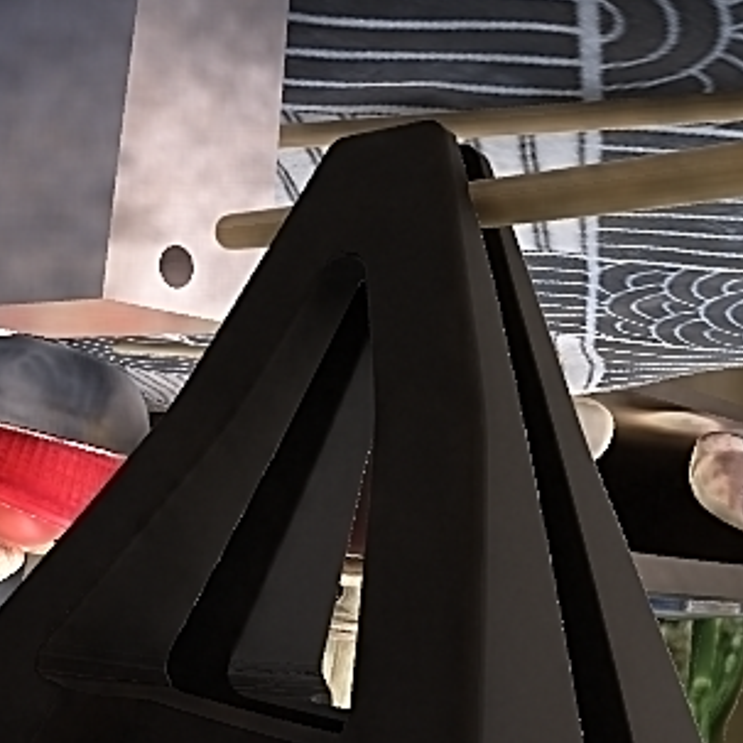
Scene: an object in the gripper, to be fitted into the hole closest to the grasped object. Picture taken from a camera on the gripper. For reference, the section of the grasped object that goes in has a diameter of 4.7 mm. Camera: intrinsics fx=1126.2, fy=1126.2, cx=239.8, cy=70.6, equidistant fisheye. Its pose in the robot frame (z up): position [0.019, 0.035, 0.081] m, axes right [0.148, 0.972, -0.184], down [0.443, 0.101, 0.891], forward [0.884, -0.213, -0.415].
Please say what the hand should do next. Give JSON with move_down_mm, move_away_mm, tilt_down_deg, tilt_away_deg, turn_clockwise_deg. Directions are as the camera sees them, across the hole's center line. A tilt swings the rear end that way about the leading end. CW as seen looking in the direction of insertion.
{"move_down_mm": 3.3, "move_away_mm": -2.0, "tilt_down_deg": -2, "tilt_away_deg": -1, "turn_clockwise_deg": 0}
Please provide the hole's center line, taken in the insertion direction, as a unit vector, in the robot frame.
[0.63, -0.77, 0.00]
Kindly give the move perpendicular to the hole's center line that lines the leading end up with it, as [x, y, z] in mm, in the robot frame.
[-0.3, -0.3, 3.9]
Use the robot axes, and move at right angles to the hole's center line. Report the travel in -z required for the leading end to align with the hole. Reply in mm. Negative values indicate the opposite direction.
-3.9
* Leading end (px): [225, 232]
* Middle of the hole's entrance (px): [176, 266]
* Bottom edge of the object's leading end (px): [227, 250]
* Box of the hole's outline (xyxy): [158, 244, 193, 288]
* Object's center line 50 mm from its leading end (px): [595, 189]
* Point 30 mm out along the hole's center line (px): [354, 245]
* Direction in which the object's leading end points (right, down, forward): [-0.68, 0.17, 0.72]
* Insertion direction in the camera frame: [-0.66, 0.20, 0.72]
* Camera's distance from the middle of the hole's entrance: 14.0 cm
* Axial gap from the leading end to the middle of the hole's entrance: 7.7 mm
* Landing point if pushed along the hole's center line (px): [185, 238]
